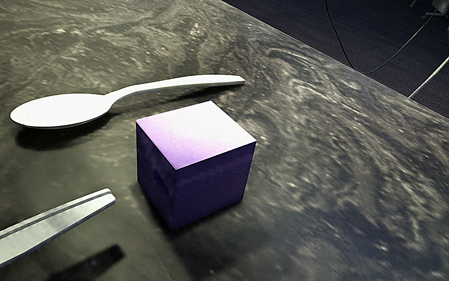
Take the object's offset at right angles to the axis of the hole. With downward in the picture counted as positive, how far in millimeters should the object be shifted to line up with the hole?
+2 mm
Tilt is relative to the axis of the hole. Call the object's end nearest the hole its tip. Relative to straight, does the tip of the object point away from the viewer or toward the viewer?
away
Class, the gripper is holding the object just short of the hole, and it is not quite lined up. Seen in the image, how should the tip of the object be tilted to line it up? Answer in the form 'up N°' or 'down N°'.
down 6°
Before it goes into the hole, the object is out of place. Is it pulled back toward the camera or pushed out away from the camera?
Pushed out
